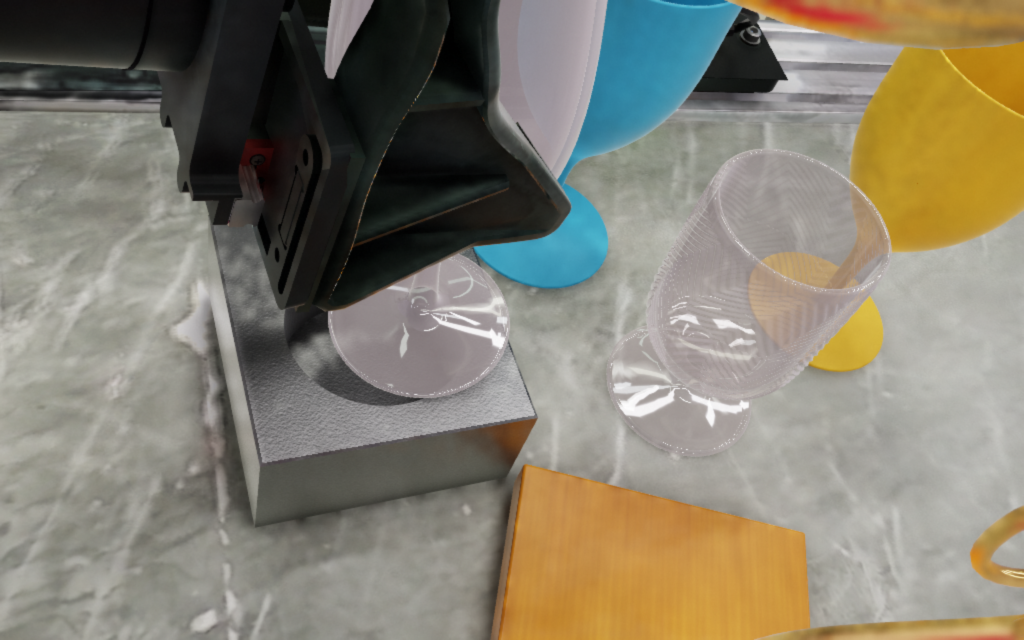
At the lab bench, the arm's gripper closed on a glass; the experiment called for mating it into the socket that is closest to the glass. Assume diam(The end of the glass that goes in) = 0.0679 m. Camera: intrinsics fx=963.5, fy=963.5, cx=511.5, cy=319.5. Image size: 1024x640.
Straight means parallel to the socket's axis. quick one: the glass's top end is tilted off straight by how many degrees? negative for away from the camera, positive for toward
+3°
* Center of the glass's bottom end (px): [419, 319]
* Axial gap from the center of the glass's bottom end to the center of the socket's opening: 6 mm
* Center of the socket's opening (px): [378, 325]
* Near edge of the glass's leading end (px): [400, 397]
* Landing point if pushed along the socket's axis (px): [417, 328]
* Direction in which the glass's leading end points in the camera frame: [-0.17, 0.54, 0.82]
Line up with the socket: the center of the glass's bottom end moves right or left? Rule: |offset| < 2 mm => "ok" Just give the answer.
Left
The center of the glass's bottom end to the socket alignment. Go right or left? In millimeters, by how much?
Left, 14 mm
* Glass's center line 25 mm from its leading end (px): [426, 281]
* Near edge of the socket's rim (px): [356, 402]
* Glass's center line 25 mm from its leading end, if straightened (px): [431, 279]
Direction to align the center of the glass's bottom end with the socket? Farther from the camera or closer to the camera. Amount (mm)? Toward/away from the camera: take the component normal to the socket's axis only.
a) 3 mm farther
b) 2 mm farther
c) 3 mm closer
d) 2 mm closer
c
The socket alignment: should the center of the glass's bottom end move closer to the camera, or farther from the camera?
Closer
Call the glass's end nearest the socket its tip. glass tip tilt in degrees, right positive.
4
